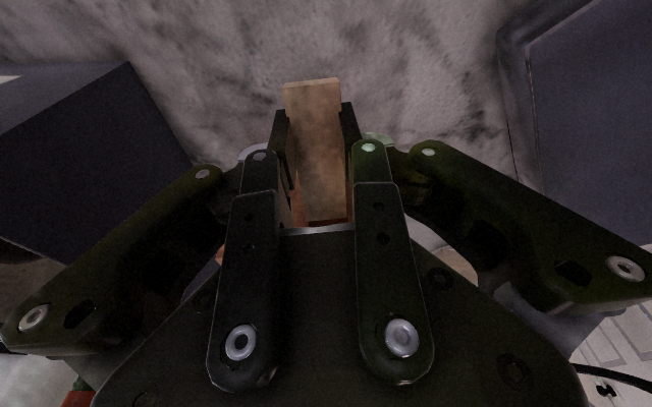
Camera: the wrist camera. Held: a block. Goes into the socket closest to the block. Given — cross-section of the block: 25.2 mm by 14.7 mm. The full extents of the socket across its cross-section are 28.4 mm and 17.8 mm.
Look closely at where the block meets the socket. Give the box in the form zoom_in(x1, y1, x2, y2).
zoom_in(220, 10, 490, 280)
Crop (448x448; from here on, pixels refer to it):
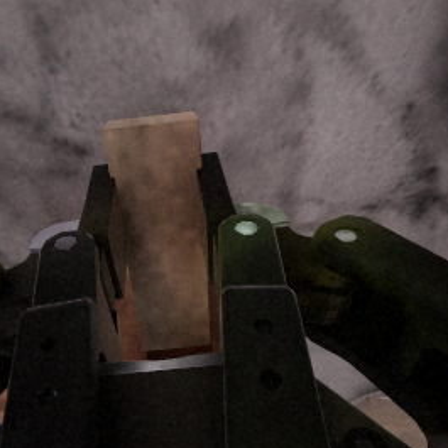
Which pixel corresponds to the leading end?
(176, 336)
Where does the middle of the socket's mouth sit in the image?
(178, 345)
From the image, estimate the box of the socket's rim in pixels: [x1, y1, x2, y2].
[141, 326, 215, 366]
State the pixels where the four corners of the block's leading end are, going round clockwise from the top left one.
(144, 328), (206, 322), (210, 345), (143, 352)
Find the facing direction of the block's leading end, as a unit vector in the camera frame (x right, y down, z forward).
[0.09, 0.80, 0.59]
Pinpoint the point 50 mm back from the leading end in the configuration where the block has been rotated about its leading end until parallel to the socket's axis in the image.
(163, 229)
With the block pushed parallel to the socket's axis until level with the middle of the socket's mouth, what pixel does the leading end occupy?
(176, 342)
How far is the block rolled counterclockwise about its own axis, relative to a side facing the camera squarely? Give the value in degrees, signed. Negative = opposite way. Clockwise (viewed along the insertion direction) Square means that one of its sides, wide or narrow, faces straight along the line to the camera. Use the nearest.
-2
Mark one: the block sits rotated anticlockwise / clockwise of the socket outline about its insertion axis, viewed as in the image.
anticlockwise
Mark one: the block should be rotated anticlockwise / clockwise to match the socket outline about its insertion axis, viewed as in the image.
clockwise
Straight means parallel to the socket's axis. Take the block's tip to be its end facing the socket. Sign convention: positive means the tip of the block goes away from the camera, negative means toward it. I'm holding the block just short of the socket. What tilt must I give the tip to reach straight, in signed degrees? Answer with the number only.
13
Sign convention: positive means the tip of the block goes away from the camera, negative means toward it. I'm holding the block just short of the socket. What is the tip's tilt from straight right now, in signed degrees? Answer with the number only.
-13
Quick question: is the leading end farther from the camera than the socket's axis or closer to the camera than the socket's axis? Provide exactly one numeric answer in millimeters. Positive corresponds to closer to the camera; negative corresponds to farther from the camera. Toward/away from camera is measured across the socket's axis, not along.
-2
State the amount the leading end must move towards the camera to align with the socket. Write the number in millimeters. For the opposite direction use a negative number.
2
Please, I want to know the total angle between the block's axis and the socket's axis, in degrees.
13°
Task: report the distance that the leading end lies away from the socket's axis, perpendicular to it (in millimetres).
2 mm
